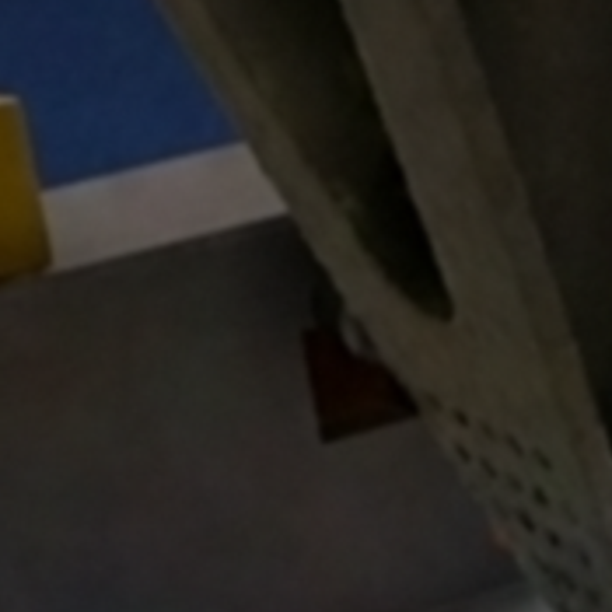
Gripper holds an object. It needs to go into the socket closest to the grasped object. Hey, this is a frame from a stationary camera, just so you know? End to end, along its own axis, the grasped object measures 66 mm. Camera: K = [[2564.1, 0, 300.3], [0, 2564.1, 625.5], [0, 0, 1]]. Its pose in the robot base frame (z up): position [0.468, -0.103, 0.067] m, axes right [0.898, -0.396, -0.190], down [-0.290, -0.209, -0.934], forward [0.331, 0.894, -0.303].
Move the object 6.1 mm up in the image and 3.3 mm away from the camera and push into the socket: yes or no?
No. That move goes the wrong way. Tilt the object's back end 9° up in the image and 4° toward the camera, pivoting on its leading end. Shift the object 6.1 mm down in the image and 3.3 mm away from the camera. Then push it straight in.
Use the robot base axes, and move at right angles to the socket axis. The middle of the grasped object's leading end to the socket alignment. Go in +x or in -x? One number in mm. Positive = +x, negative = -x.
0.0
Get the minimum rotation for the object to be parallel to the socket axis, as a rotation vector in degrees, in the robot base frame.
[-10, 0, 1]
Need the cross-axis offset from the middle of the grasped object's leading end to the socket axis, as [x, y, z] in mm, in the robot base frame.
[0.0, 0.1, -7.0]
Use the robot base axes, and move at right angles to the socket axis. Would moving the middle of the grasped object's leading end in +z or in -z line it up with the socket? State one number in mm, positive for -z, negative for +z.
7.0
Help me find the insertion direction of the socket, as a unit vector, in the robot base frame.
[0.00, 1.00, 0.01]
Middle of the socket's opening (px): (363, 373)
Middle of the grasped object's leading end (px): (353, 290)
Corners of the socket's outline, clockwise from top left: (299, 332), (404, 302), (424, 414), (321, 445)
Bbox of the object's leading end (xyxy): [307, 241, 398, 339]
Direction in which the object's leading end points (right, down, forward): [-0.41, -0.39, 0.82]
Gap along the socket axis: 1.0 mm
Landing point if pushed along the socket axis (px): (347, 289)
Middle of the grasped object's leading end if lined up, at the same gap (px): (368, 375)
